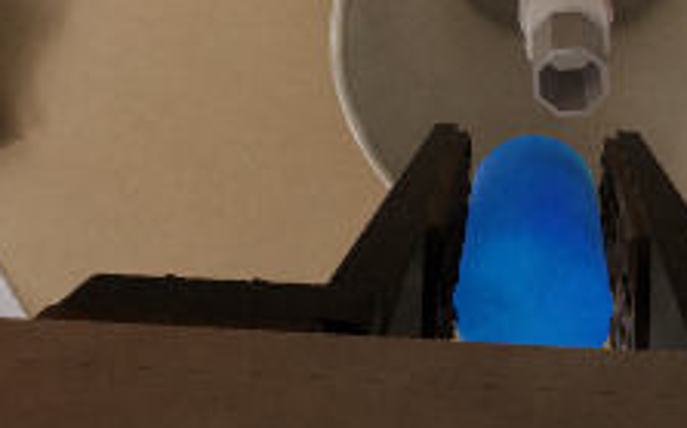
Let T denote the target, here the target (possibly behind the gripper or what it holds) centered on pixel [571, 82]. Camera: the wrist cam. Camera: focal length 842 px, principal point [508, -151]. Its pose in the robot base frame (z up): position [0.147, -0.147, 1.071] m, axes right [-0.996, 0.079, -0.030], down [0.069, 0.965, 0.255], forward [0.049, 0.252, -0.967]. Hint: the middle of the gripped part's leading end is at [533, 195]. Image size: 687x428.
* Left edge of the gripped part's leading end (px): [471, 196]
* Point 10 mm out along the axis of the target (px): [573, 106]
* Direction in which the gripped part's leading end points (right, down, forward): [0.03, -0.06, 1.00]
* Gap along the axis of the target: 36.2 mm
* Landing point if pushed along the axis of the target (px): [533, 94]
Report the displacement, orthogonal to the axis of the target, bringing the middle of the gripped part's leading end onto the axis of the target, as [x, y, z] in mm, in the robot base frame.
[-8.9, -2.5, 0.0]
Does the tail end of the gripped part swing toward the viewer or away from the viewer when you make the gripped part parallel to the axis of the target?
Away
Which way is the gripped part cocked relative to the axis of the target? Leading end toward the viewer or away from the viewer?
Away
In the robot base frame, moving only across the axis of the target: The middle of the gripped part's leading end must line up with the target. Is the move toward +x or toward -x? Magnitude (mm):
-x, 8.9 mm
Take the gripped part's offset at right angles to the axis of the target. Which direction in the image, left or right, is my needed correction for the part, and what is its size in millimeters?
Right, 8.8 mm
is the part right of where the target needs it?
no
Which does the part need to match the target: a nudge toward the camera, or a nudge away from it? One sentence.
It needs a nudge toward the camera.
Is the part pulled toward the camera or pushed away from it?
pushed
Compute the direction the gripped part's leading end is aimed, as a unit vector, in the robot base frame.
[0.01, 0.19, -0.98]
